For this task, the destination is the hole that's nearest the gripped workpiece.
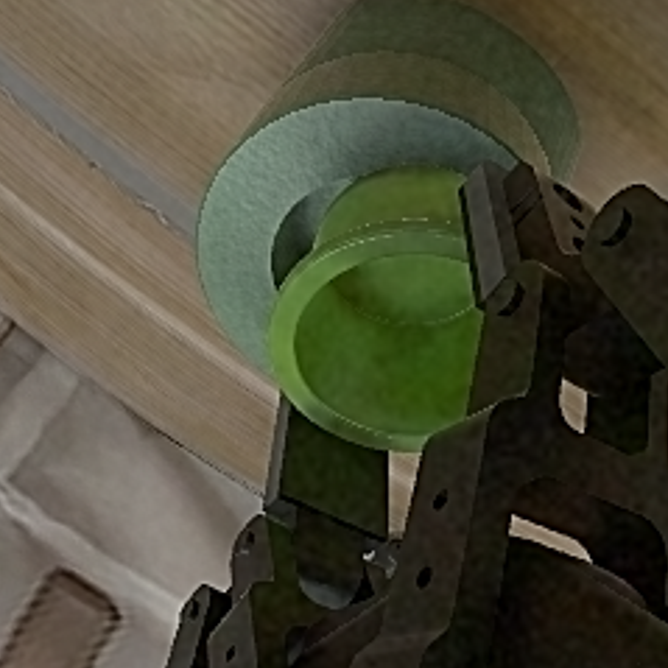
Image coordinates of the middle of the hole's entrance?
(375, 273)
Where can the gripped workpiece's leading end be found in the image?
(414, 247)
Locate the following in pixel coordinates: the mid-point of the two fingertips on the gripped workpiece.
(420, 313)
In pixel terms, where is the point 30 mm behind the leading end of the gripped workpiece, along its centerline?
(414, 337)
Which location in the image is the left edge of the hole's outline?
(271, 250)
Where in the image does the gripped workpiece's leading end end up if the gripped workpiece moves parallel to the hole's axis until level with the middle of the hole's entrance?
(415, 237)
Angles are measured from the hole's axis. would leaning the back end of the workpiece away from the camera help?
no
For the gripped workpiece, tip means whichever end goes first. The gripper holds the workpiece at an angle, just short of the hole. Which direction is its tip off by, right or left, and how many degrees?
Left, 5 degrees
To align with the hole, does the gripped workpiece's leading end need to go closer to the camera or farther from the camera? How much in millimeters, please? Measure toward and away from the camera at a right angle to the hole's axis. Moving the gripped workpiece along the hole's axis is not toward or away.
Farther, 10.9 mm
